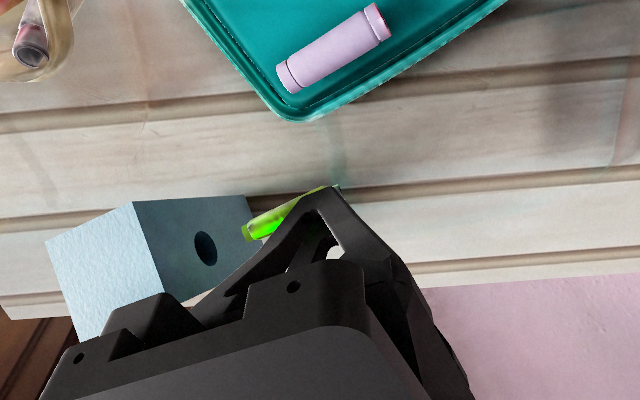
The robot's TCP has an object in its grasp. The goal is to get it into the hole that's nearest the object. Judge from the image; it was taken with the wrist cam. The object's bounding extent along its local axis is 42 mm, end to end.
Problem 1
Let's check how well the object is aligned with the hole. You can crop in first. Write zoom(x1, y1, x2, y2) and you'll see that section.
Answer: zoom(160, 170, 300, 310)
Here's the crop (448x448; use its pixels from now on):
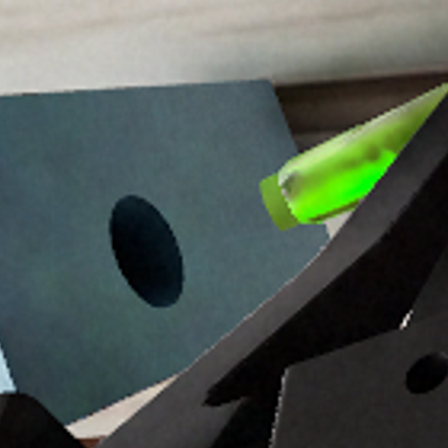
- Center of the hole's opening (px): (148, 251)
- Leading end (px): (271, 205)
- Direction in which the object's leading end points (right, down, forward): [-0.92, 0.39, 0.09]
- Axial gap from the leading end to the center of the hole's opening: 15 mm
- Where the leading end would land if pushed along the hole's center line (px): (173, 246)
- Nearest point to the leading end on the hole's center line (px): (249, 209)
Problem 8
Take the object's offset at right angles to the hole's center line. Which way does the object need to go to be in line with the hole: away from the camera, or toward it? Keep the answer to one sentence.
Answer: It needs to go toward the camera.
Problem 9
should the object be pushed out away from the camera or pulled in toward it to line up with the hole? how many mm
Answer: pulled in toward the camera, 6 mm
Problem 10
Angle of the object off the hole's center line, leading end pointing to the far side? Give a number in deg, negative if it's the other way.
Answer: -10
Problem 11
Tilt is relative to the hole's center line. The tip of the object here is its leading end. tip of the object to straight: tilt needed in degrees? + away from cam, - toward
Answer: +10°
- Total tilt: 10 degrees
